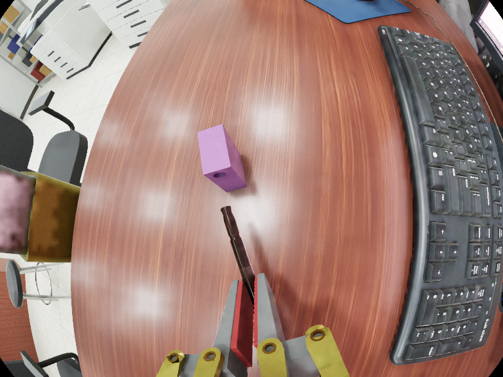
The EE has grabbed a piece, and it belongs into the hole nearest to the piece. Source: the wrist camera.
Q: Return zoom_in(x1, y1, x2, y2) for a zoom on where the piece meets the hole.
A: zoom_in(170, 150, 270, 250)
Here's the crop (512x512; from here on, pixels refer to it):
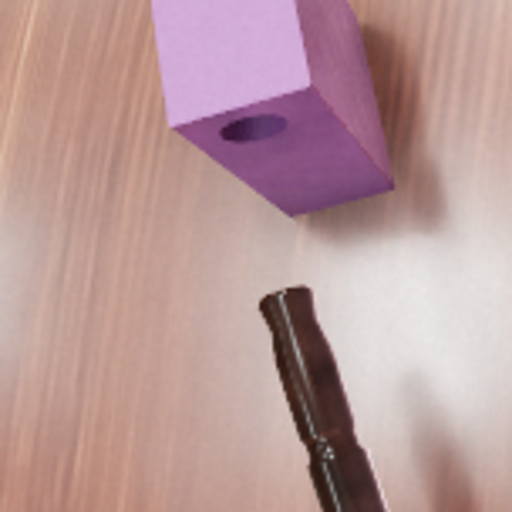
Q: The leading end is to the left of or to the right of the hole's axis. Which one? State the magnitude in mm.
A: left, 0.1 mm
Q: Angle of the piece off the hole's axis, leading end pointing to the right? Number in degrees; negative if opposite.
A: -6
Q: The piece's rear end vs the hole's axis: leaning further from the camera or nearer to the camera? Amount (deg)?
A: further, 4 deg
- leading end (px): (283, 292)
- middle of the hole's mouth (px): (254, 128)
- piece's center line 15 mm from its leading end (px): (316, 396)
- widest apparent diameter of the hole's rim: 69 px
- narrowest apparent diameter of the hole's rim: 25 px
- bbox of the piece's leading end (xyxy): [255, 283, 312, 302]
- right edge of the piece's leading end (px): (312, 284)
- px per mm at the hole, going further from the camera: 2.5
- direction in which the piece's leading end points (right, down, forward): [-0.31, -0.93, 0.19]
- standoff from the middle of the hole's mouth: 24.7 mm
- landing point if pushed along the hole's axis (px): (253, 128)
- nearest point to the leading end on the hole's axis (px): (284, 292)
